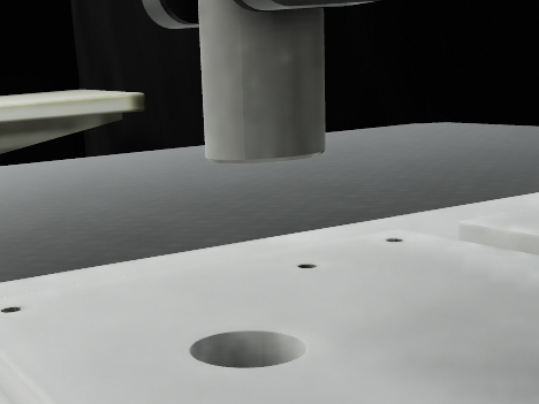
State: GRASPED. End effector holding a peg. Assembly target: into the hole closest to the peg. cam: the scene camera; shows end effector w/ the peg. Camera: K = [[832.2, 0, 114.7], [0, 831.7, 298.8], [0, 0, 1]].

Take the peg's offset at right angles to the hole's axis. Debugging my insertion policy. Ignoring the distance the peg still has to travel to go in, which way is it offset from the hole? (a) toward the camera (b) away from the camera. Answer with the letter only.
a

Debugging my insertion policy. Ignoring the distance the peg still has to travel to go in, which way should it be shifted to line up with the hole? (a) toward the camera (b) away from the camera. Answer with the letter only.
b

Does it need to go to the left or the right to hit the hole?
left

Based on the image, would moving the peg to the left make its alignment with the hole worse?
No
